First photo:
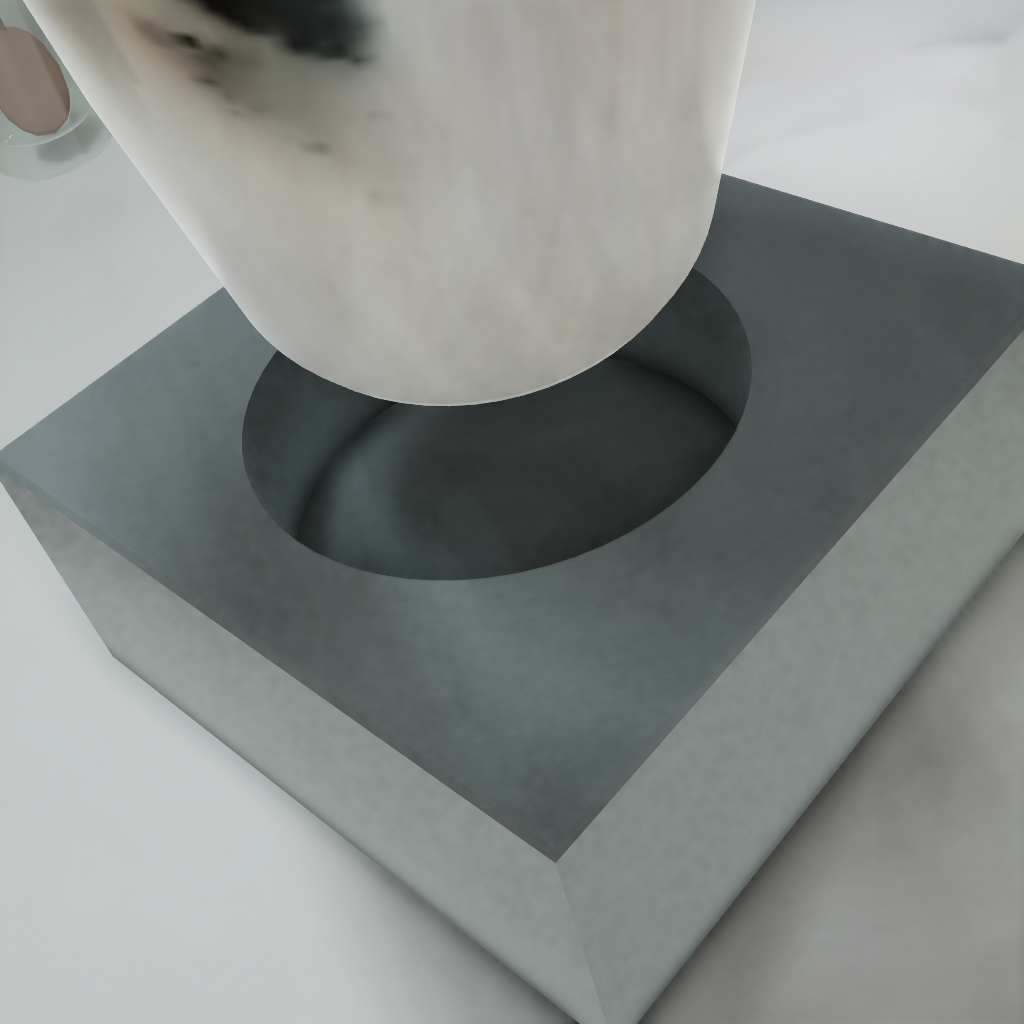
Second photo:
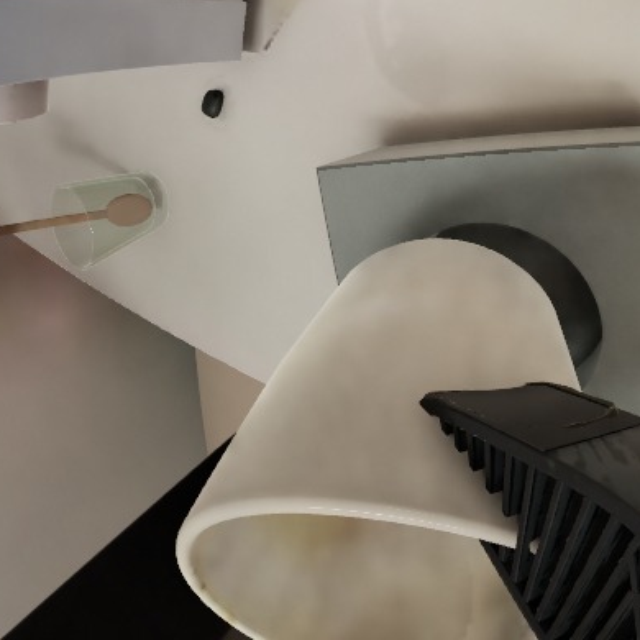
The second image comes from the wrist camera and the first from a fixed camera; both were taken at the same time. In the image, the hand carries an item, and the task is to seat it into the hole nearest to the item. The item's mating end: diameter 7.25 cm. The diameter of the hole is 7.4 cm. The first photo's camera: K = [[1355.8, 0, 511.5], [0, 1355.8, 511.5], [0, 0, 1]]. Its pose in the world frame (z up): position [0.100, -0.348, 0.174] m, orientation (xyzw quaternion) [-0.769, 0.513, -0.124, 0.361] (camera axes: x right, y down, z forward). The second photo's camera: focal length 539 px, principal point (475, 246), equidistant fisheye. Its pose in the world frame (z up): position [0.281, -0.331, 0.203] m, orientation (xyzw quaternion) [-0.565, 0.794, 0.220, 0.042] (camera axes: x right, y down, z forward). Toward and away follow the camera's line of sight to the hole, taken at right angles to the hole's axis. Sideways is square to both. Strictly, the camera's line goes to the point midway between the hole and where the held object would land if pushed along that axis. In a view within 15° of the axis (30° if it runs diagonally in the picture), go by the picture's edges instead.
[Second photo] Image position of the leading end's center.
(444, 334)
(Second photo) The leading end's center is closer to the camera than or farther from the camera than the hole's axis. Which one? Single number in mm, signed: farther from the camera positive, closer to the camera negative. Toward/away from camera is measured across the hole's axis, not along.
-2.6
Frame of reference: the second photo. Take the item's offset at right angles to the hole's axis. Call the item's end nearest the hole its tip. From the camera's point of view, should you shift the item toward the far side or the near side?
The far side
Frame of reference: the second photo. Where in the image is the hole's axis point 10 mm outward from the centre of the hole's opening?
(481, 343)
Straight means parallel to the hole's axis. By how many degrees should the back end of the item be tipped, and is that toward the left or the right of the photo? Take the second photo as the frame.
17°, toward the left.
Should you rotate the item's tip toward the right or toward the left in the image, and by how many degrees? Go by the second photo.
Toward the right, 17°
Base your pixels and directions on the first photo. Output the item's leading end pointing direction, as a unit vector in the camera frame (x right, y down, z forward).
[0.11, 0.45, 0.89]
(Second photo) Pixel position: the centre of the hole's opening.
(491, 330)
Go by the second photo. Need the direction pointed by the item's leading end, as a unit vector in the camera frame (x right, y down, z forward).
[0.05, -0.46, 0.89]
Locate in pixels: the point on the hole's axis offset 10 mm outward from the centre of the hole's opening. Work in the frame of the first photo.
(476, 329)
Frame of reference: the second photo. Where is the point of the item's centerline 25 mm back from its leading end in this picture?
(434, 391)
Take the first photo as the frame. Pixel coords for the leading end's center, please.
(467, 208)
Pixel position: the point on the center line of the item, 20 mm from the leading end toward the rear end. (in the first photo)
(443, 105)
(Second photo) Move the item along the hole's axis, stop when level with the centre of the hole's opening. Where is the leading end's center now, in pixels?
(468, 305)
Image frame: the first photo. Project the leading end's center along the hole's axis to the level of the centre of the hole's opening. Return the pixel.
(497, 333)
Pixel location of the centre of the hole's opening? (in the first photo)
(490, 383)
